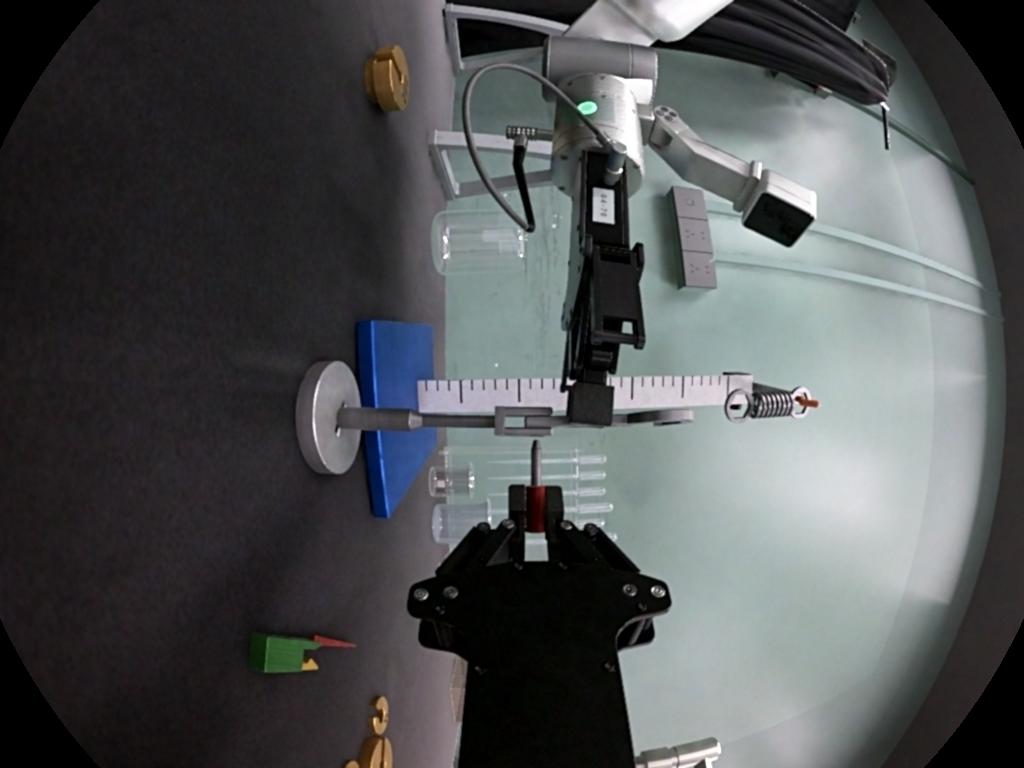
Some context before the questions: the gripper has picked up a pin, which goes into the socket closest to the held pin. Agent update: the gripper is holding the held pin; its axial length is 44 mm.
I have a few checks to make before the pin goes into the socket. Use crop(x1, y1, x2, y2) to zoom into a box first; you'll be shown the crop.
crop(490, 400, 590, 500)
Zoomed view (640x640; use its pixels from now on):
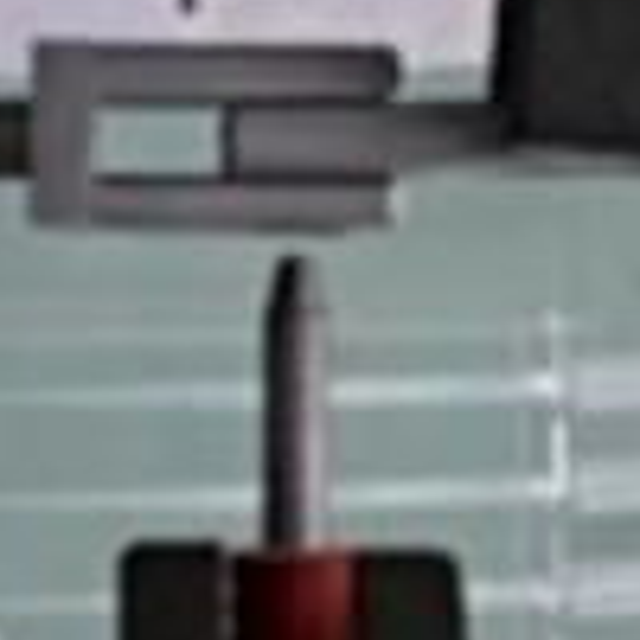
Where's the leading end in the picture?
(295, 255)
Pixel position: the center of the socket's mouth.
(298, 230)
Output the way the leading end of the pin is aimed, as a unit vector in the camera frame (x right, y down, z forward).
[0.01, -0.98, 0.19]
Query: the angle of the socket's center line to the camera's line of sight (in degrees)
86°
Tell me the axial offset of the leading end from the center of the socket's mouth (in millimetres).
1.5 mm
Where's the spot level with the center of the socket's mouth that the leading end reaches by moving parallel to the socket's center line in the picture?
(295, 235)
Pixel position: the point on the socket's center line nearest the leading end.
(298, 251)
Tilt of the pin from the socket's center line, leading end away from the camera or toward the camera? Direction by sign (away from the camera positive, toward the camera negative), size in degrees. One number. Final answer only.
0
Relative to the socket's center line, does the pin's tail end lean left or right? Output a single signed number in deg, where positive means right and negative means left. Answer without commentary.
0
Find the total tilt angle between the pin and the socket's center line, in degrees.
0°
